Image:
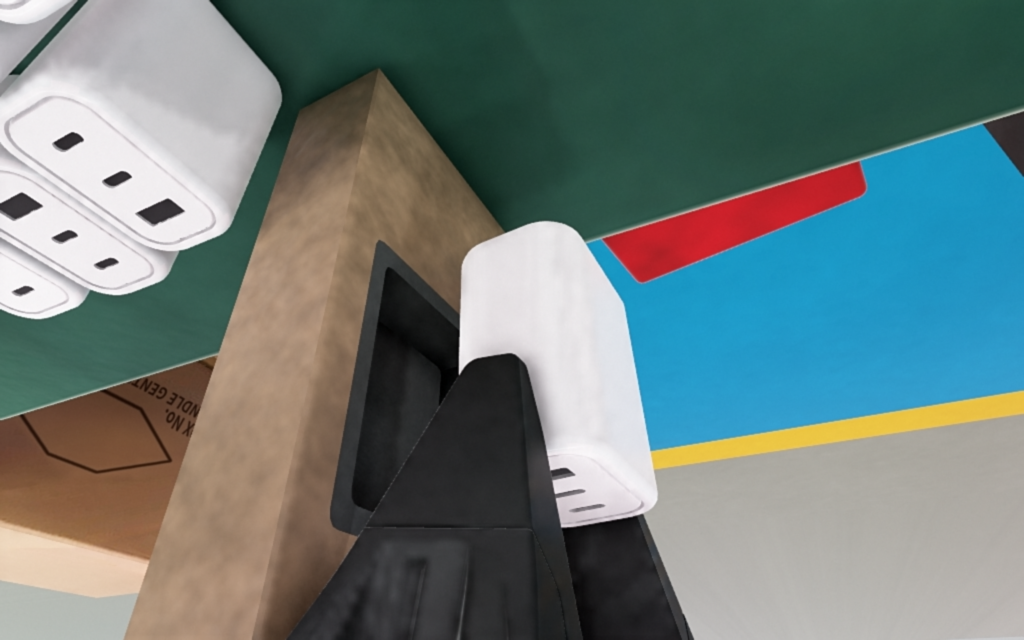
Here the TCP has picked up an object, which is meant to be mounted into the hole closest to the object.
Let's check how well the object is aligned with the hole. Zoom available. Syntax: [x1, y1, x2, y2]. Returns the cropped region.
[230, 100, 770, 640]
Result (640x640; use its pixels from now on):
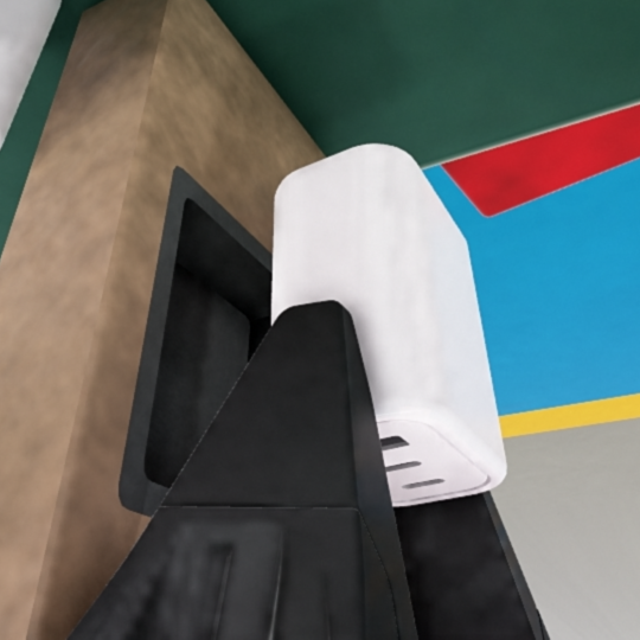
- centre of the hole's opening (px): [244, 369]
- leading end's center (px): [315, 350]
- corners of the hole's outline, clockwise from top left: [185, 193], [306, 304], [300, 541], [141, 477]
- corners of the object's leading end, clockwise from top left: [268, 195], [351, 282], [363, 508], [259, 453]
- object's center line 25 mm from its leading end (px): [436, 315]
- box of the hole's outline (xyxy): [141, 193, 306, 541]
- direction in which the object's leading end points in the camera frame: [-0.88, 0.30, 0.37]
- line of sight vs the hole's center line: 58°
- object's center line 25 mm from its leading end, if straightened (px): [437, 320]
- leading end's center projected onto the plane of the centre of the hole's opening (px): [249, 366]
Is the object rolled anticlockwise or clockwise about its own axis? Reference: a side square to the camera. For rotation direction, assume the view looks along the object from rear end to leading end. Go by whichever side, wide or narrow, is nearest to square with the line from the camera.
clockwise
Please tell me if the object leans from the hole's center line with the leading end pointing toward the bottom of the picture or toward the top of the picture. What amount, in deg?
down, 2°
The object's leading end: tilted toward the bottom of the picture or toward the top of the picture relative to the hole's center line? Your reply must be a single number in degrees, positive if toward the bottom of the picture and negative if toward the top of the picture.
2
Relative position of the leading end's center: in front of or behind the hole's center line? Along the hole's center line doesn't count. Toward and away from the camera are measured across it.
behind
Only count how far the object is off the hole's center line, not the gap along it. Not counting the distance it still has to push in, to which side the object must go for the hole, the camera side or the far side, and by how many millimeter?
To the camera side, 2.3 mm.
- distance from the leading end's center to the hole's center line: 0.0024 m
